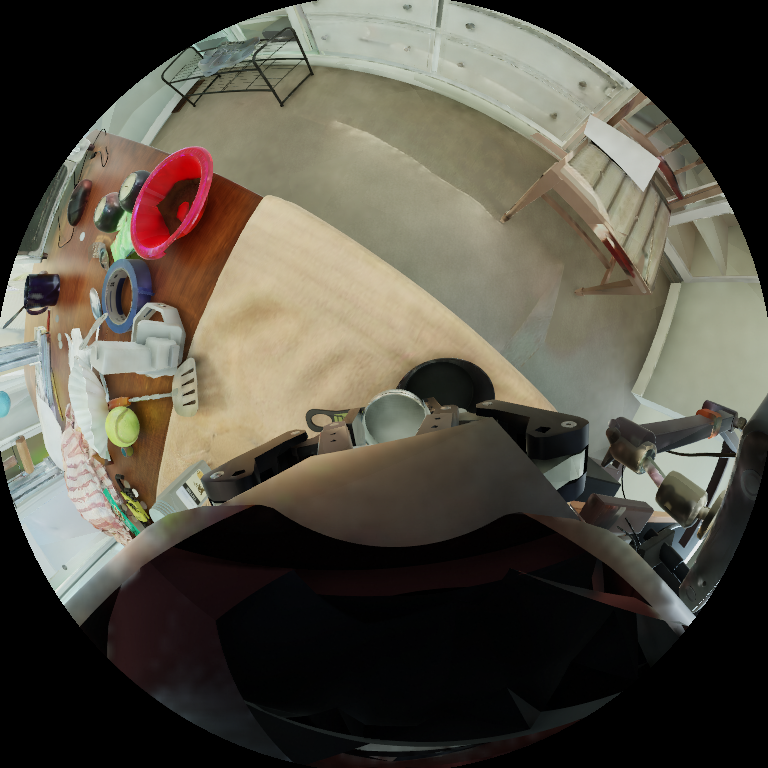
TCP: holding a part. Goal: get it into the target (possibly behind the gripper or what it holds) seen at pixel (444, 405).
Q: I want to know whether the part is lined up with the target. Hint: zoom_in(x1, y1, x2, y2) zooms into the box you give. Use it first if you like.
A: zoom_in(250, 250, 530, 530)
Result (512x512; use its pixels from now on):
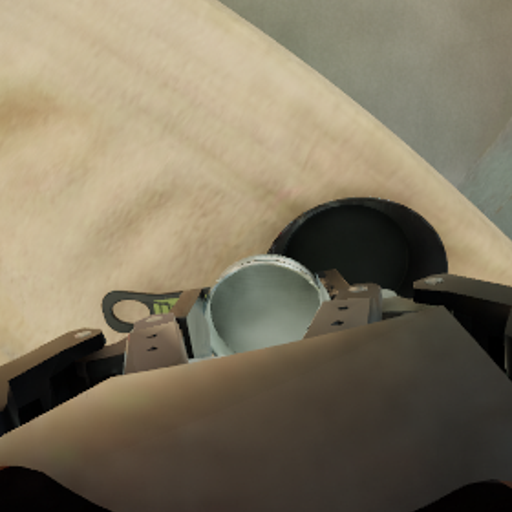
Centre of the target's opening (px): (355, 284)
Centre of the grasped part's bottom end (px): (267, 309)
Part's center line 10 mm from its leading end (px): (266, 321)
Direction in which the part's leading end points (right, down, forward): [0.06, -0.25, 0.97]
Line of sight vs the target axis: 20°
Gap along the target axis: 52.7 mm
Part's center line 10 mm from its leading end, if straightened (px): (266, 320)
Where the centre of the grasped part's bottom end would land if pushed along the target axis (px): (268, 269)
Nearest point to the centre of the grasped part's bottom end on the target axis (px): (377, 328)
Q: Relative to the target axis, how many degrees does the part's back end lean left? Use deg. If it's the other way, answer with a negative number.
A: 0
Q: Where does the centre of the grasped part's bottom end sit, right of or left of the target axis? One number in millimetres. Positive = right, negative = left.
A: -37.0
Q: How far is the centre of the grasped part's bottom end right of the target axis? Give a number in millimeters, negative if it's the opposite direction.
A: -37.0
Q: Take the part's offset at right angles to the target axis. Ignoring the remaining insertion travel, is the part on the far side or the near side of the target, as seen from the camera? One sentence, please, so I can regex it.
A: It is on the near side.
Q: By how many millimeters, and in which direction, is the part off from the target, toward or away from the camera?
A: 18.0 mm toward the camera
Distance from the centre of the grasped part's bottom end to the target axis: 41.2 mm
